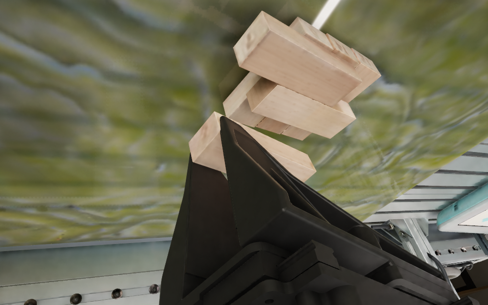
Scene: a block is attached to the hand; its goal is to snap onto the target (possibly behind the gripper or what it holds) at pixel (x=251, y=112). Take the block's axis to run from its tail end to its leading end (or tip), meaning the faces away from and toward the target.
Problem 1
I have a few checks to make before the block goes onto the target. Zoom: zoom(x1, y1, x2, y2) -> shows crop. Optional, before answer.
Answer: zoom(160, 60, 320, 220)
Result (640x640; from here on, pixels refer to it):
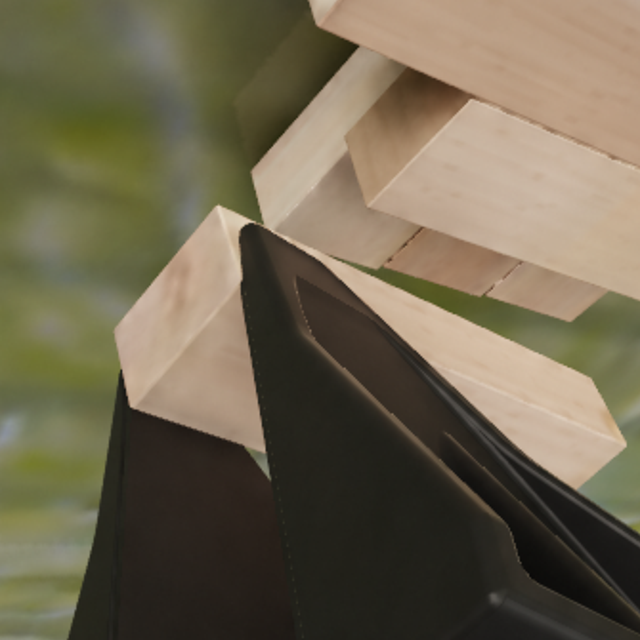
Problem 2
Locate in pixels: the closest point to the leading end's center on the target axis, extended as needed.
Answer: (418, 372)
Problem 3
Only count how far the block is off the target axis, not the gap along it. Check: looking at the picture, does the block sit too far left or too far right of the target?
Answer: Too far left
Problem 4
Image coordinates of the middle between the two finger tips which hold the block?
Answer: (224, 314)
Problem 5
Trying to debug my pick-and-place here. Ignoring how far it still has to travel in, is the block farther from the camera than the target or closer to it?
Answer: Closer
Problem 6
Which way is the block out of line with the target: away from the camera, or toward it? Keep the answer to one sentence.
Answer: It is out of line toward the camera.
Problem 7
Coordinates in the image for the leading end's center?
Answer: (372, 355)
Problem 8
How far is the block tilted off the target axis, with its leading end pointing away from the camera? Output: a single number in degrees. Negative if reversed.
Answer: 9
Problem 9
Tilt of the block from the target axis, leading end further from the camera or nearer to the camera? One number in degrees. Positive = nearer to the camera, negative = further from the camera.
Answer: -9
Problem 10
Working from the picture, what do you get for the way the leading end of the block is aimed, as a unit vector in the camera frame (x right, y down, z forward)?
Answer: [-0.26, -0.70, 0.66]
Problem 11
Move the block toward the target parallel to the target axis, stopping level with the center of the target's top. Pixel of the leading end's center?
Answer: (324, 189)
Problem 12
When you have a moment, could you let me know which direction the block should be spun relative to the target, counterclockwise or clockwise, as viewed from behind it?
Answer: Counterclockwise
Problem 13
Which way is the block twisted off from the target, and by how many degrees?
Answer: Clockwise, 4°
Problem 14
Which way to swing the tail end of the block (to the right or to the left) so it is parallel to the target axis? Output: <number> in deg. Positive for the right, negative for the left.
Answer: -4
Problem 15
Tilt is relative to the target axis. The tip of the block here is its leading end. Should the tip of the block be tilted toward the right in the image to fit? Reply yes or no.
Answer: yes
